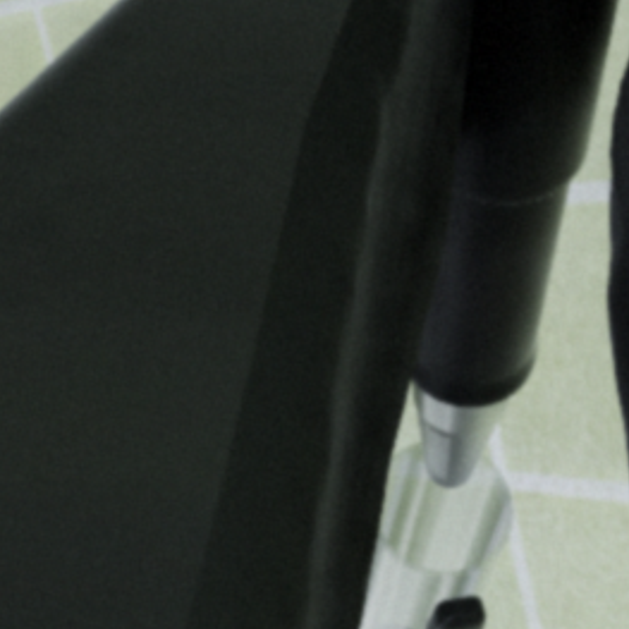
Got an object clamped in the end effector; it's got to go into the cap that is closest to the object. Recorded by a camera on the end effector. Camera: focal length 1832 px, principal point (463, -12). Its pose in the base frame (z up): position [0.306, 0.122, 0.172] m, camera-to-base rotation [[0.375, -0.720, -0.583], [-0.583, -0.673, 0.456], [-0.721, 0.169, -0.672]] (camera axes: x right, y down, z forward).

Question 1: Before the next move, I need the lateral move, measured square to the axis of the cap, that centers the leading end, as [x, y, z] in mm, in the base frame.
[-0.4, -1.5, 1.3]
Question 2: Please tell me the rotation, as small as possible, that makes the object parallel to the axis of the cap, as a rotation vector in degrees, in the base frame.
[1, 1, -4]
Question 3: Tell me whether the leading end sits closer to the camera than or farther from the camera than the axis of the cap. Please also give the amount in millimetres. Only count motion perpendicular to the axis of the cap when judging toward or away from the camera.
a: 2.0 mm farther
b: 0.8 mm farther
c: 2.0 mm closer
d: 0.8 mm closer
a
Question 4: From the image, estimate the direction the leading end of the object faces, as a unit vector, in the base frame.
[-0.94, -0.07, -0.32]
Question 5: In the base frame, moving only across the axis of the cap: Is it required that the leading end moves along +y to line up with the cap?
no
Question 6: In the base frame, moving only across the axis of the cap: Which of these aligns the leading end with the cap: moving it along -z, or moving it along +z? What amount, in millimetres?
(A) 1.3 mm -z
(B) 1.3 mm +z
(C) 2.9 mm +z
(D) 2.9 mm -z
B
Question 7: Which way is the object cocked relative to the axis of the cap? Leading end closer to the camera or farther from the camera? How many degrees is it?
1 degree closer
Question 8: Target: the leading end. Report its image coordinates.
(448, 468)
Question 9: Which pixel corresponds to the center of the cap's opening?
(442, 506)
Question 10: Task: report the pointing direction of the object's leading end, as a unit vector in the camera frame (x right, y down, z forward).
[-0.08, 0.67, 0.73]
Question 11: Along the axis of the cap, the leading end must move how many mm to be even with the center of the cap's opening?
1.5 mm
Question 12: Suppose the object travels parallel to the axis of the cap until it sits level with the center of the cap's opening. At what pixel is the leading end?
(445, 478)
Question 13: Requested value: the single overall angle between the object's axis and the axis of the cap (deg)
4
